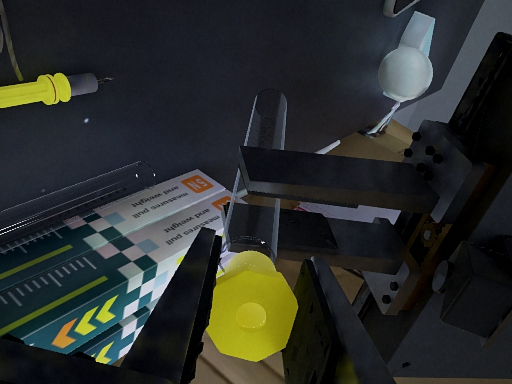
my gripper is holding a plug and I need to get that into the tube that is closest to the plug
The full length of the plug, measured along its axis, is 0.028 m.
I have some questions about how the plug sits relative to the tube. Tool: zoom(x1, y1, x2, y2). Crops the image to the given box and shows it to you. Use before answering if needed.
zoom(120, 174, 330, 384)
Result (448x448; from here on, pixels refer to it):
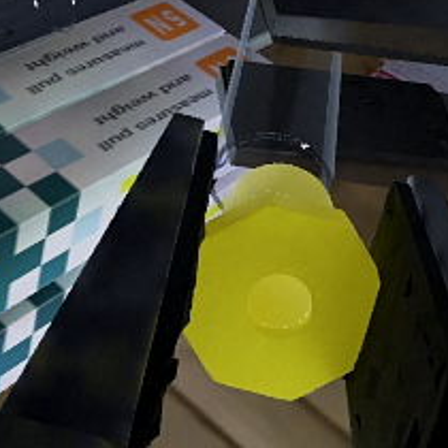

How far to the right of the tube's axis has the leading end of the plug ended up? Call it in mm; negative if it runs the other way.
+1.9

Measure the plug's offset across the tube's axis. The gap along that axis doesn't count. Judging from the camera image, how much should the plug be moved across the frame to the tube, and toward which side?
1.9 mm toward the left

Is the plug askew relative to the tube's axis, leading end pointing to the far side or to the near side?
far side

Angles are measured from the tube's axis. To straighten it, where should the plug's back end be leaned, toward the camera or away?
It should be leaned away from the camera.

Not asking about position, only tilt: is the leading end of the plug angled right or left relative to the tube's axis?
left

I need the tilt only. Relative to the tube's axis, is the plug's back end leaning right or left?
right
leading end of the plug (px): [278, 215]
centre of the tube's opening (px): [269, 185]
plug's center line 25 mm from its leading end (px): [279, 292]
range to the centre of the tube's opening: 15.0 cm
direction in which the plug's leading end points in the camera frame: [-0.02, -0.20, 0.98]
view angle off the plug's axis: 21°
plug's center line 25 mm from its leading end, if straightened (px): [259, 350]
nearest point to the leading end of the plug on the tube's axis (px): [265, 211]
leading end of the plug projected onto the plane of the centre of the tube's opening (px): [281, 189]
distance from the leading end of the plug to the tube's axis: 1.9 mm
